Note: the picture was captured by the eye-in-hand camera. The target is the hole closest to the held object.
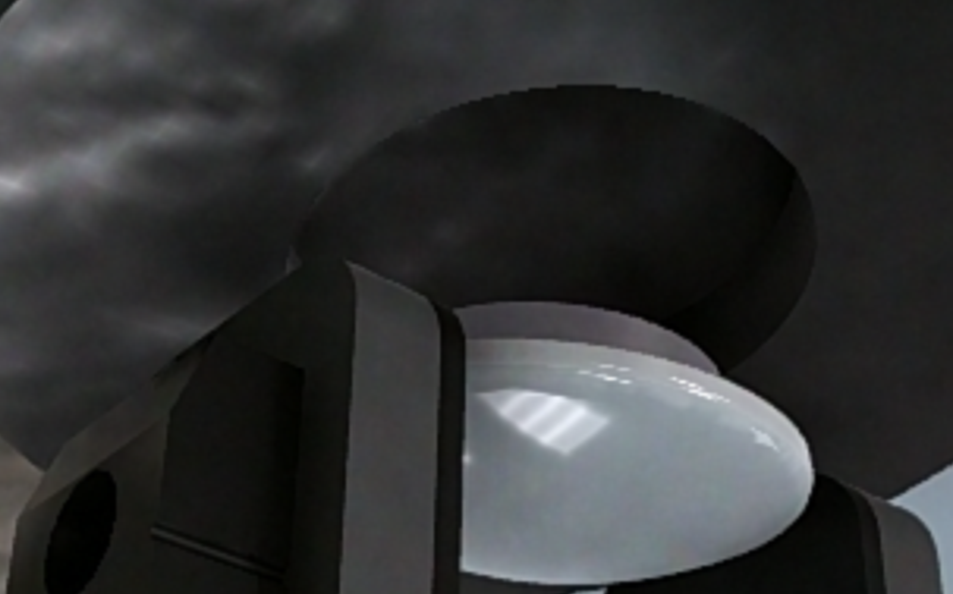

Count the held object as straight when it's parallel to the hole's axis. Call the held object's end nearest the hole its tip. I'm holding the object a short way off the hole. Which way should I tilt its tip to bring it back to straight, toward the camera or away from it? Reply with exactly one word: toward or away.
away
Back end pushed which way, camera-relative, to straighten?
Toward the camera.
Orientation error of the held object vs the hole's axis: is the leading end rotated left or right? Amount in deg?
right, 11 degrees
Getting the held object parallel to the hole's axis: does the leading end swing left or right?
left
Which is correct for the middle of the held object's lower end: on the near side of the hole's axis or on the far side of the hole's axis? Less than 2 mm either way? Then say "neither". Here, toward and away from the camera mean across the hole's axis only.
far side
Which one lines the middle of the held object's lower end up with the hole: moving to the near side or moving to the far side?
near side
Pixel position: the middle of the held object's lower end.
(551,379)
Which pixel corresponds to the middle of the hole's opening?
(551,276)
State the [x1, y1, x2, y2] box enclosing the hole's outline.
[285, 85, 816, 432]
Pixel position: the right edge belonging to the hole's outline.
(817,238)
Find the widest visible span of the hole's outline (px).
535 px
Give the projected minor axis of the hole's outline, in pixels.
340 px
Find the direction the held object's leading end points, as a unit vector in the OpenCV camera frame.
[0.10, -0.90, 0.43]
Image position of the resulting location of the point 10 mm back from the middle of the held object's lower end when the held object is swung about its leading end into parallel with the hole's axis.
(571,526)
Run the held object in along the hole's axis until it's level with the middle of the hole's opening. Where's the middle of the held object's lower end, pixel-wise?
(542,315)
